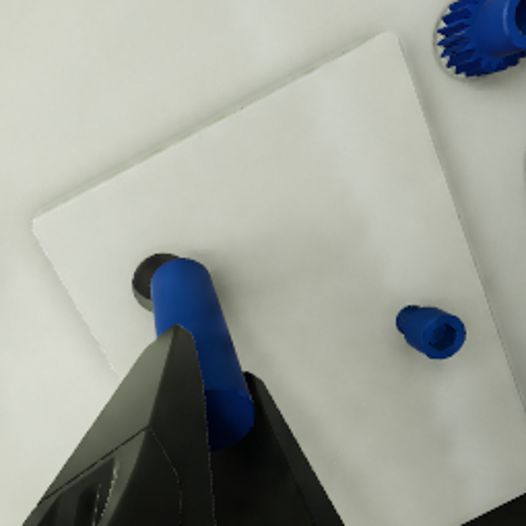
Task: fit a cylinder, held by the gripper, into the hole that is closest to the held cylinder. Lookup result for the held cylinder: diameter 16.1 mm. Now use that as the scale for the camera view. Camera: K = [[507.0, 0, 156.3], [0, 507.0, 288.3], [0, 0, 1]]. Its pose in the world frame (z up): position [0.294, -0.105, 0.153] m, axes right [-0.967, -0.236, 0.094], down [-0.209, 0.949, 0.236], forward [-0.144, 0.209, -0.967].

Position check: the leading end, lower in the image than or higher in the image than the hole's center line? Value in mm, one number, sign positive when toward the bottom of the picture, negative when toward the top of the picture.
-1
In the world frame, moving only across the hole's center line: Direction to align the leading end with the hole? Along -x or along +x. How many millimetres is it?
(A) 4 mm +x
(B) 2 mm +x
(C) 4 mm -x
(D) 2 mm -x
A
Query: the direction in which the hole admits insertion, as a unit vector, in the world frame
[0.00, 0.00, -1.00]
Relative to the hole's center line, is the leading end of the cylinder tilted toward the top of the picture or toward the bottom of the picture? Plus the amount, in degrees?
16 degrees up
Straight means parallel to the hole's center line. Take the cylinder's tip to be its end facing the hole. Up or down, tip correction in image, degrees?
Down 16°
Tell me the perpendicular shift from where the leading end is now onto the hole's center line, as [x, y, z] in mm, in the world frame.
[3.7, 1.8, 0.0]
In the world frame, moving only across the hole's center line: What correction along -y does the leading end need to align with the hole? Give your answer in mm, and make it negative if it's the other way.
-2
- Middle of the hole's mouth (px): [163, 284]
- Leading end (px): [180, 284]
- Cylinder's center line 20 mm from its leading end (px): [190, 328]
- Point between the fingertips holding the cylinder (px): [194, 361]
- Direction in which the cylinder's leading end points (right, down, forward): [-0.07, -0.50, 0.86]
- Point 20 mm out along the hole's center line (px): [172, 303]
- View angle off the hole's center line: 15 degrees
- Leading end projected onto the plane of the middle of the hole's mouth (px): [178, 280]
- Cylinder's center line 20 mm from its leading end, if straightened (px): [193, 305]
